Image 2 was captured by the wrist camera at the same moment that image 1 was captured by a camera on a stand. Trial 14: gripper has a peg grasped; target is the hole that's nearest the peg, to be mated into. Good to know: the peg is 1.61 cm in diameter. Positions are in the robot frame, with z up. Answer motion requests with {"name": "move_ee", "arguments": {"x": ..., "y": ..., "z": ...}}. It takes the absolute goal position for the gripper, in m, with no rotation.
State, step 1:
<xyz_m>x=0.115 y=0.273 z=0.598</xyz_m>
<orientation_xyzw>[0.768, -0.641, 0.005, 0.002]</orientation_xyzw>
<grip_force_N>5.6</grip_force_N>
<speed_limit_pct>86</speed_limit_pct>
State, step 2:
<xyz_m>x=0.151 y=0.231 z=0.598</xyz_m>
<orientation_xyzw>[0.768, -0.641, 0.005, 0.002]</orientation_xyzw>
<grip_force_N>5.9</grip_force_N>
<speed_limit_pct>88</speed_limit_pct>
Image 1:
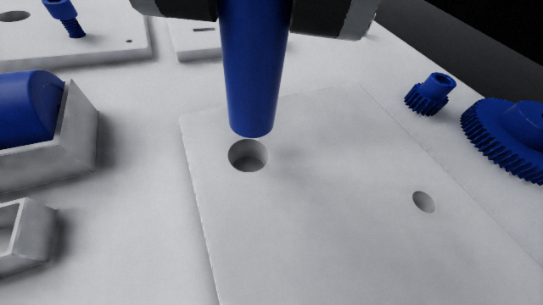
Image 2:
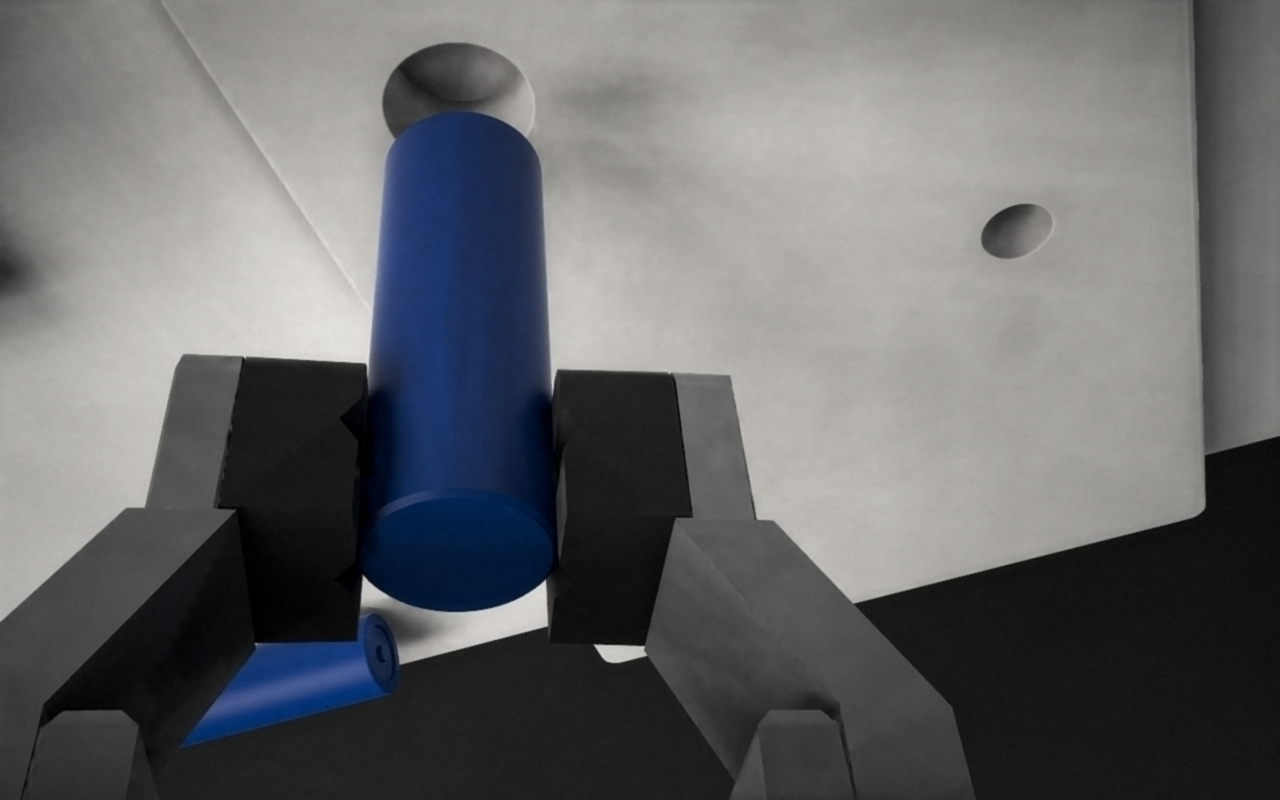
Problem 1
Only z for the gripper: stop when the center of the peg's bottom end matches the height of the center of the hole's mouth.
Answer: {"name": "move_ee", "arguments": {"x": 0.151, "y": 0.231, "z": 0.582}}

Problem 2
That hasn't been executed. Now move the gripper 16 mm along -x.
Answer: {"name": "move_ee", "arguments": {"x": 0.135, "y": 0.231, "z": 0.598}}

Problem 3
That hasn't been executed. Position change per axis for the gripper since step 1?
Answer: x=0.036 y=-0.042 z=0.000
